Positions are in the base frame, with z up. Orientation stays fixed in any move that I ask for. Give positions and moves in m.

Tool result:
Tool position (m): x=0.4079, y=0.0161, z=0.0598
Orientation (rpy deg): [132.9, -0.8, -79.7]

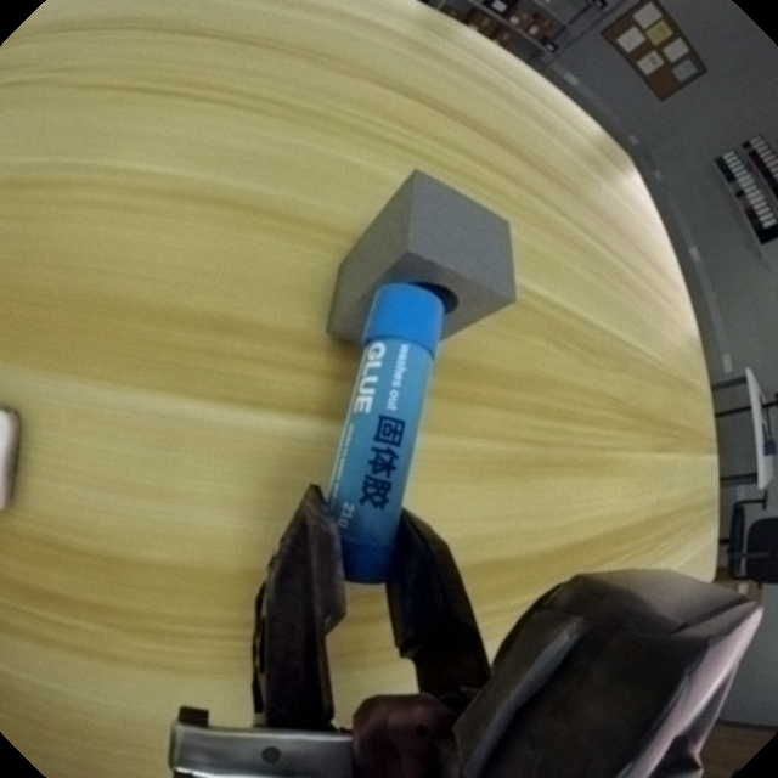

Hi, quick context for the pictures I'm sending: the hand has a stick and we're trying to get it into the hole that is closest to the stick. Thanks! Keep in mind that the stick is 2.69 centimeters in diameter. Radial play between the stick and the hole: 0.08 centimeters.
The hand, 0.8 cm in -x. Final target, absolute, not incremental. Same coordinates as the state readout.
x=0.3999, y=0.0161, z=0.0598
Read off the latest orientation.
[132.9, -0.8, -79.7]
